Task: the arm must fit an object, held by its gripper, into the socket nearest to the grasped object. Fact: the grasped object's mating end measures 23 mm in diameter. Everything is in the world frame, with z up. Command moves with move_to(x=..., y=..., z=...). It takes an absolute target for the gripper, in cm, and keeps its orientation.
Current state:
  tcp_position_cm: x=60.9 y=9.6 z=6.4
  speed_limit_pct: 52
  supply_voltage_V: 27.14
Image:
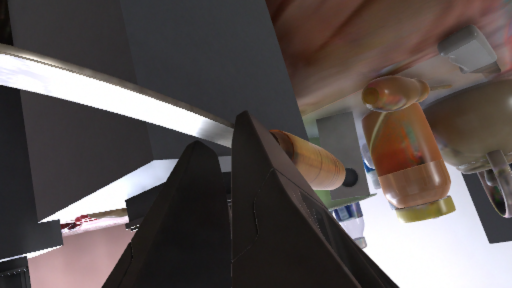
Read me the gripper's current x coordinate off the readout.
60.9

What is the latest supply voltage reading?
27.14 V
